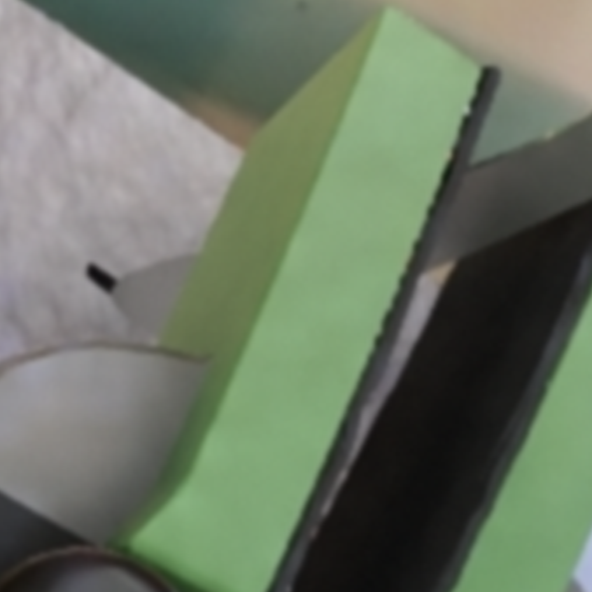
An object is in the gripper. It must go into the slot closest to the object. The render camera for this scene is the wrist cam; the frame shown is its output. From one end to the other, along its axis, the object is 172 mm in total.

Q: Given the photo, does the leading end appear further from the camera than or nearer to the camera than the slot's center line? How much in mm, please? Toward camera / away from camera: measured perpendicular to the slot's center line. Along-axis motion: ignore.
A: 1.8 mm nearer
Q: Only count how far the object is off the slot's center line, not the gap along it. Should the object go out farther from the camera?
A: Yes
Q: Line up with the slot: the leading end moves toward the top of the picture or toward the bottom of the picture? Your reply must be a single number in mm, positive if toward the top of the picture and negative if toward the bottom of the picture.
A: 3.2
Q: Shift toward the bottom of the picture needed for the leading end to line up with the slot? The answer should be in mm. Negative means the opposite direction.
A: -3.2
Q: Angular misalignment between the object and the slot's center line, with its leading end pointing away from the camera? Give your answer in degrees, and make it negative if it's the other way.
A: 5
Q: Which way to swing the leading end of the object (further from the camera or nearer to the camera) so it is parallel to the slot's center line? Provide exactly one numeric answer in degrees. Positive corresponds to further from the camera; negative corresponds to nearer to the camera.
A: -5
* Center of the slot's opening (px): (137, 303)
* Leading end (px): (144, 327)
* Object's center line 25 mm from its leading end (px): (205, 299)
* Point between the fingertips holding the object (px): (462, 175)
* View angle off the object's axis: 17°
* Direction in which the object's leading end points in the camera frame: [-0.26, 0.30, 0.92]
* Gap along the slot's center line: 3.1 mm
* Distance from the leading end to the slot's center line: 3.7 mm
